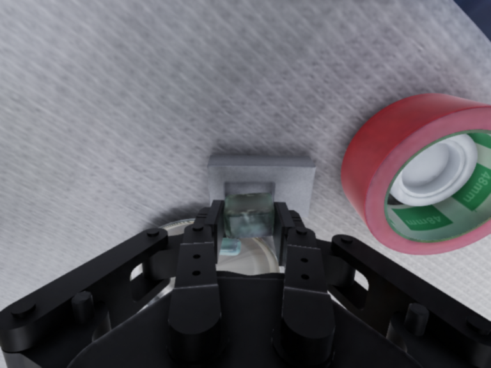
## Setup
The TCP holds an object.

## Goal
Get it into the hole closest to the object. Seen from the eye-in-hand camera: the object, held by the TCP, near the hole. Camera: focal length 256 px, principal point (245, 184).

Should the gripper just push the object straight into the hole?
No. Roll the object 5 degrees clockwise, as seen from its rear end. Then slide it straight in.
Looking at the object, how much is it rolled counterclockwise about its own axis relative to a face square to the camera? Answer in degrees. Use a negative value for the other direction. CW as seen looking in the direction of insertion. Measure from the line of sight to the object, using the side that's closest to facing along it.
2
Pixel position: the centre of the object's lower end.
(248, 204)
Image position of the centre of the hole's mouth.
(249, 196)
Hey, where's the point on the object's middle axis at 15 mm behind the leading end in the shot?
(249, 216)
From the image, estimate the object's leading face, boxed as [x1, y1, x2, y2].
[226, 191, 270, 216]
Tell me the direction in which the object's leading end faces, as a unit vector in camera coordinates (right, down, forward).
[0.00, -0.47, 0.88]
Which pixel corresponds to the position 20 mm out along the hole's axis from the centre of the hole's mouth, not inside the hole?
(249, 212)
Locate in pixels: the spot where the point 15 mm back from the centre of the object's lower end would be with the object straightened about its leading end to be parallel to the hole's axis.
(249, 216)
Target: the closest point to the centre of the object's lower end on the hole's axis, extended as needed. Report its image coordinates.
(249, 204)
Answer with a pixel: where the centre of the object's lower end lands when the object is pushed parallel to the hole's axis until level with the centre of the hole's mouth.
(248, 196)
